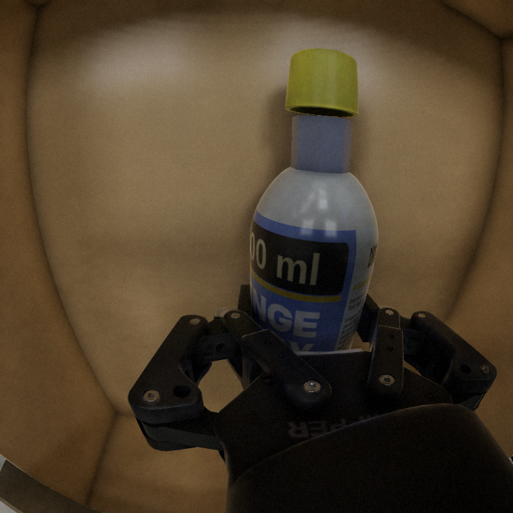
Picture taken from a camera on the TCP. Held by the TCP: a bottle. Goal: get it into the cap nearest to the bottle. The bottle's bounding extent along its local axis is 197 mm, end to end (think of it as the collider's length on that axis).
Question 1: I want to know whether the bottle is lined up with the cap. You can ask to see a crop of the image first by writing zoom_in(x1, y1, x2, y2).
zoom_in(220, 70, 450, 300)
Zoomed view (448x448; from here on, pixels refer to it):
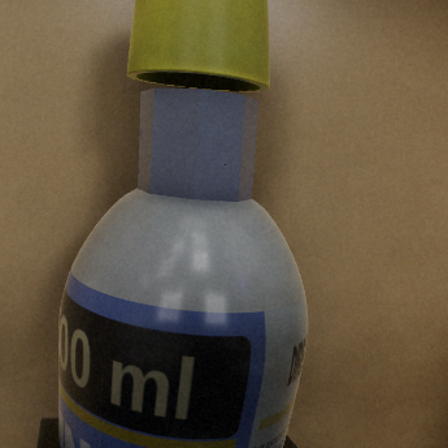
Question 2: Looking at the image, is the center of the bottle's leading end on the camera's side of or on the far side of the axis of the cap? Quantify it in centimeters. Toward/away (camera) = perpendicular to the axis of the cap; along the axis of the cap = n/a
Can't tell exactly from this view: somewhere between 0.10 cm to the camera's side and 1.00 cm to the far side. A closer look or another angle would help.
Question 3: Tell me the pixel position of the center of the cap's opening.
(198, 81)
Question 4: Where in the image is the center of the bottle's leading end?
(199, 94)
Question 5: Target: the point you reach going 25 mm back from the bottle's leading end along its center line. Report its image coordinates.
(194, 195)
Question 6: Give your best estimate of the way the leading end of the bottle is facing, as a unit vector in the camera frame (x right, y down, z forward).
[0.01, -0.90, -0.43]
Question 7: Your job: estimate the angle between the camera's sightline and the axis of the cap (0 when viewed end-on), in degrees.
83
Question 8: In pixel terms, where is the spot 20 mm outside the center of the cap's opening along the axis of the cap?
(192, 162)
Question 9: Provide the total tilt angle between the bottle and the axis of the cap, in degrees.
1
